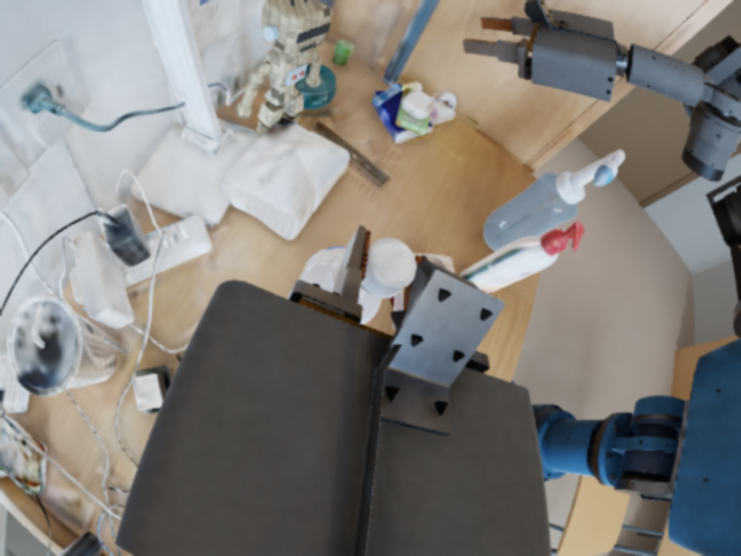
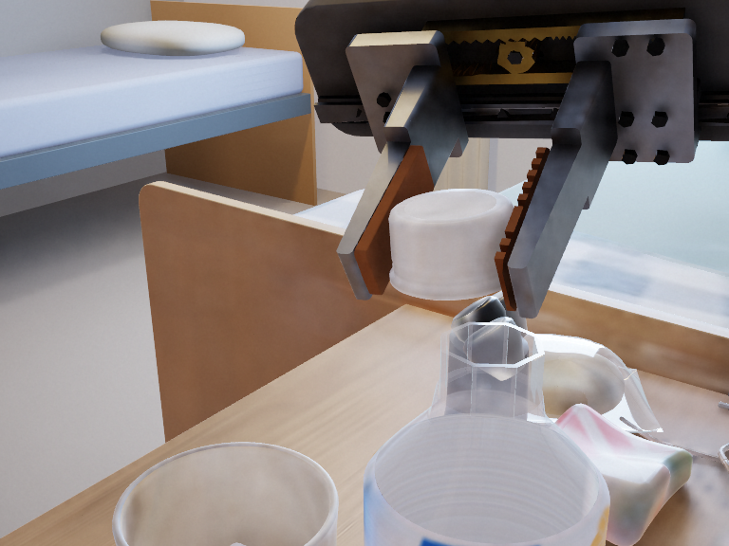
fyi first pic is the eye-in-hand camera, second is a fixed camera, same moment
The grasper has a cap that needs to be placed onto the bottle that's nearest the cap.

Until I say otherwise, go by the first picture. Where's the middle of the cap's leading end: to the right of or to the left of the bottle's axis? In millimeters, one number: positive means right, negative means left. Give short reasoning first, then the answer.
Bottom at [379, 272], bottle at [357, 270]
Gap along the axis ≈ 14.3 mm
Pushed straight on, it lands at [371, 279]
Its miss has a component of 14.7 px right
Scale that way ≈ 1.64 px/mm
Offset = 14.7 / 1.64 = 9.0 mm
Answer: 9.0
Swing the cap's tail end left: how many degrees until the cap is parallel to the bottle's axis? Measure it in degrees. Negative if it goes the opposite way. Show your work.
Bottom at [379, 272]
10 mm back along its center line: [388, 266]
If it were straight, that would be at [386, 266]
The difference has a component of 1.9 px right
At about 1.79 px/mm, that's 1.9 / 1.79 = 1.1 mm
Its tail end leans asin(1.1 / 10) = 6° that way, so its bottom points left
Answer: 6
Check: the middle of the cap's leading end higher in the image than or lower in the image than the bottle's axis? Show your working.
Bottom at [379, 272], bottle at [357, 270]
Gap along the axis ≈ 14.3 mm
Pushed straight on, it lands at [371, 279]
Its miss has a component of 8.1 px toward the bottom of the picture
Scale that way ≈ 1.62 px/mm
Offset = 8.1 / 1.62 = 5.0 mm
Answer: lower
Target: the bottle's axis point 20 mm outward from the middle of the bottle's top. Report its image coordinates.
[367, 258]
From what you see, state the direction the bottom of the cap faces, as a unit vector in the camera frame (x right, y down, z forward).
[-0.41, 0.29, 0.86]
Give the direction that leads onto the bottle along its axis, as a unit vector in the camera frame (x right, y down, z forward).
[-0.31, 0.29, 0.91]
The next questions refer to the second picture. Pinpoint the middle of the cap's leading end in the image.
[456, 275]
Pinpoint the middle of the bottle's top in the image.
[491, 343]
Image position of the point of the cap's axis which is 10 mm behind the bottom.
[452, 234]
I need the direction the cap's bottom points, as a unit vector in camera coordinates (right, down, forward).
[0.12, 0.93, 0.36]
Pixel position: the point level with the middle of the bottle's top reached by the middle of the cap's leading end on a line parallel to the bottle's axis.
[454, 331]
